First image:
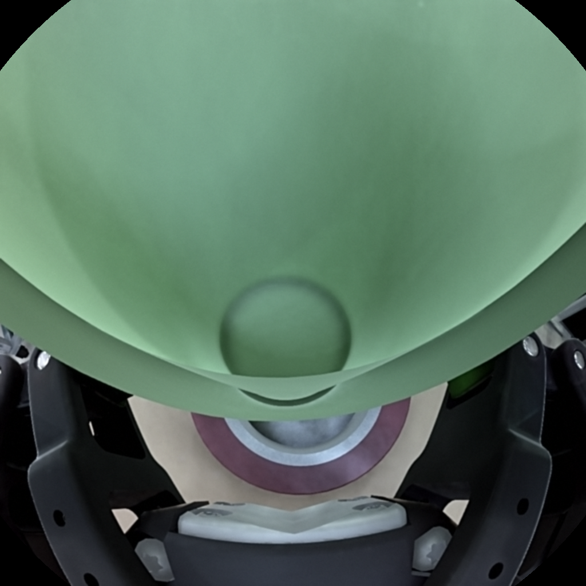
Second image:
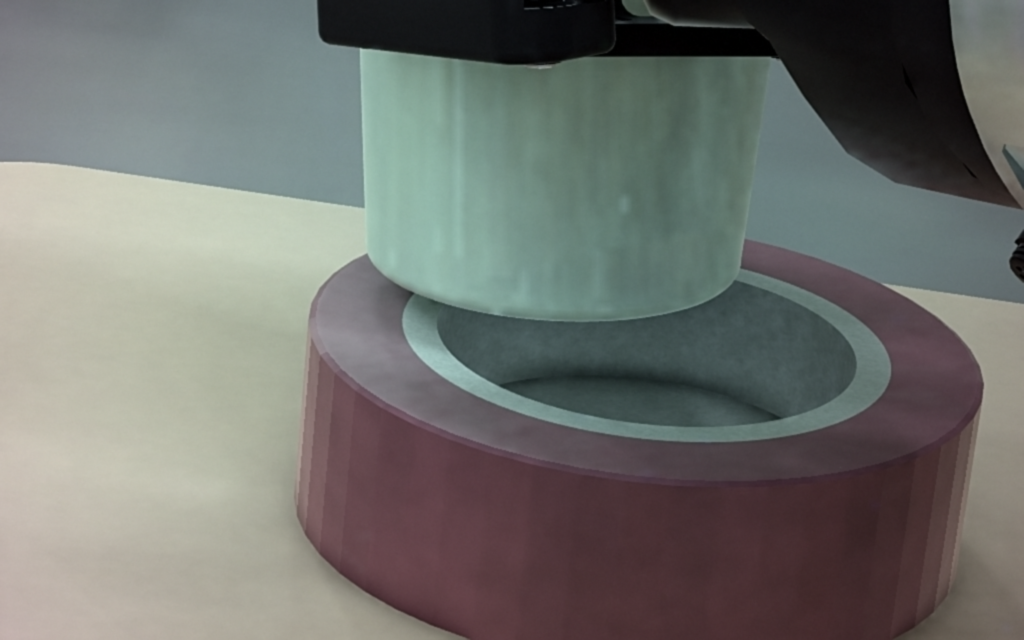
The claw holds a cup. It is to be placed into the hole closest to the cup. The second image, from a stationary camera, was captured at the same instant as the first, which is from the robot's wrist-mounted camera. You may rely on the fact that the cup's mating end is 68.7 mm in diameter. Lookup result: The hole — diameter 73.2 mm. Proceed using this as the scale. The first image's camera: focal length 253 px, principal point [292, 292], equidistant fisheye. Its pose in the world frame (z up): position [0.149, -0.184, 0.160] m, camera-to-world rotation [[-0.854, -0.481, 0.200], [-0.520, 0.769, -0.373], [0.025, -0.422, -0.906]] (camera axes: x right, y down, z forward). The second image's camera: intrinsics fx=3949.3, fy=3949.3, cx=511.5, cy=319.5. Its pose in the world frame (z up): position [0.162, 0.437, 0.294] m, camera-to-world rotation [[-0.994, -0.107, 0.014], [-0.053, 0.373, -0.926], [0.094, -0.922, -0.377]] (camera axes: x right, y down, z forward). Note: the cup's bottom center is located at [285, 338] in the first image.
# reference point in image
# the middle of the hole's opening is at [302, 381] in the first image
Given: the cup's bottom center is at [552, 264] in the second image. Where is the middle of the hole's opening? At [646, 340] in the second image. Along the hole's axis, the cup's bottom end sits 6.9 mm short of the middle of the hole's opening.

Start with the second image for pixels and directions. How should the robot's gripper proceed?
Swing the cup's tail end 2.6° right and 3.2° toward the camera, pivoting on its bottom. Shift the cup 18 mm right and 13 mm toward the camera. Then push it straight in.
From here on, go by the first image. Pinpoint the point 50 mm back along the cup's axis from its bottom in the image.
[283, 284]
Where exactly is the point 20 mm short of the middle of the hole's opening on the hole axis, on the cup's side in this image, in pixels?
[305, 377]
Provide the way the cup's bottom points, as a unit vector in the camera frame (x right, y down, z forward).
[-0.02, 0.49, 0.87]
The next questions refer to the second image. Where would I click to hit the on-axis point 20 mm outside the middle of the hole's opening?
[659, 232]
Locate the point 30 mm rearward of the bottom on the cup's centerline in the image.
[562, 100]
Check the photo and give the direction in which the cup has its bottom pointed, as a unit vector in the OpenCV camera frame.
[-0.05, 0.94, 0.32]
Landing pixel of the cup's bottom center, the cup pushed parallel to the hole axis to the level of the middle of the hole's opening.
[548, 301]
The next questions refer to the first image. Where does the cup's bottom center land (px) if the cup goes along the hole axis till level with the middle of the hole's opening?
[285, 341]
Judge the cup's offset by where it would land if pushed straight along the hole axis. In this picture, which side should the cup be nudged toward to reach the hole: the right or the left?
It should be nudged toward the right.
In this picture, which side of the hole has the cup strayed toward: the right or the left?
It has strayed toward the left.
